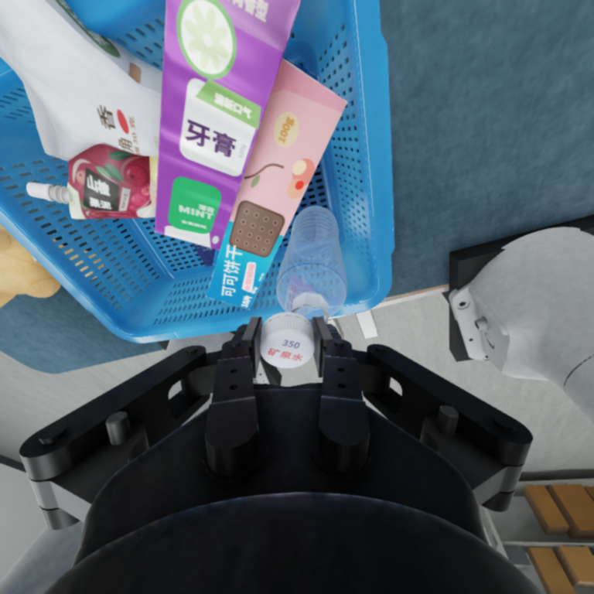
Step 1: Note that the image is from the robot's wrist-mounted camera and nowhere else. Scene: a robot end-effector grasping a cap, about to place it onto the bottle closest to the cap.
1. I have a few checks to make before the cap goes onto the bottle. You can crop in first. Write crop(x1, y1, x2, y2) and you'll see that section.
crop(210, 250, 340, 380)
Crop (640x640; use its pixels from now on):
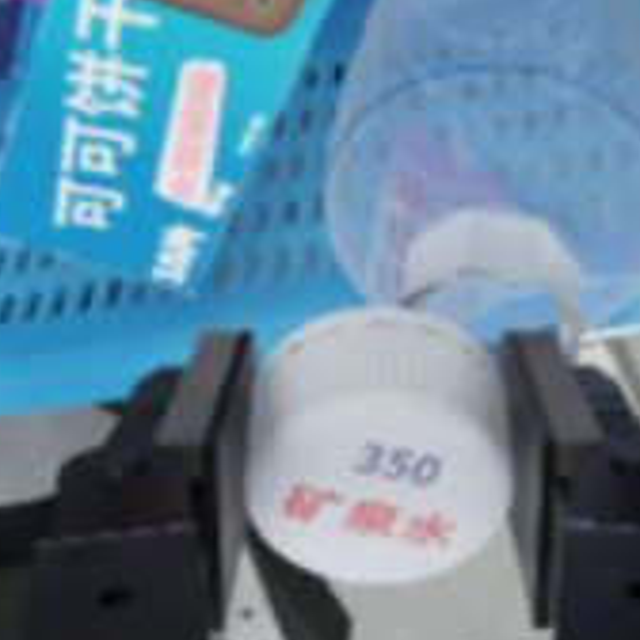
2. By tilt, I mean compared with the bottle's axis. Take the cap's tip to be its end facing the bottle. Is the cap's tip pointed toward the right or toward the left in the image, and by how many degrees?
Toward the left, 7°
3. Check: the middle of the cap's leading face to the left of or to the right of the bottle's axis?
Left
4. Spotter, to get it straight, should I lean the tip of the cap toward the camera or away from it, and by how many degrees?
Toward the camera, 2°
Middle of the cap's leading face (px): [378, 403]
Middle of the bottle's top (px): [487, 342]
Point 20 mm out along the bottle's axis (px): [480, 449]
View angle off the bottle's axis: 42°
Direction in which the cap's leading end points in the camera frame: [-0.04, -0.57, 0.82]
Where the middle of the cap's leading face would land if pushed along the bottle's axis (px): [389, 336]
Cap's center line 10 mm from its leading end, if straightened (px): [369, 460]
